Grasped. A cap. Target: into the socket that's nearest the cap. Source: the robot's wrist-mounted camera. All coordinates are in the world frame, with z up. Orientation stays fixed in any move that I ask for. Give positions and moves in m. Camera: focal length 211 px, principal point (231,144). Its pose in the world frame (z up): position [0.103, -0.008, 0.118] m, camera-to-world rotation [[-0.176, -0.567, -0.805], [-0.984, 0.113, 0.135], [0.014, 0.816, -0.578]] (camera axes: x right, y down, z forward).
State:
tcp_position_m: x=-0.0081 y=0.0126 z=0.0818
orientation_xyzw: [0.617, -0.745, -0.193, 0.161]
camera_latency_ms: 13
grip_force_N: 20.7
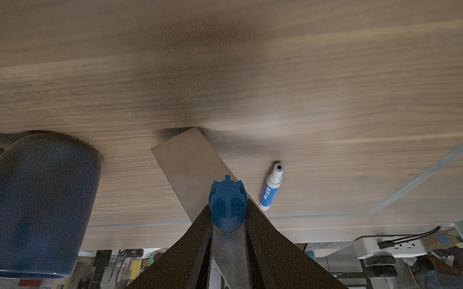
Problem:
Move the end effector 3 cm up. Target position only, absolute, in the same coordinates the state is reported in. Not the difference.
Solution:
x=-0.0081 y=0.0126 z=0.1118

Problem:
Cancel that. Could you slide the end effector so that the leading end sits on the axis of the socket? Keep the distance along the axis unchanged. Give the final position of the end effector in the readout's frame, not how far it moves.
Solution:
x=-0.0081 y=0.0124 z=0.0756

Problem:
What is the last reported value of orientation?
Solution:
[0.617, -0.745, -0.193, 0.161]
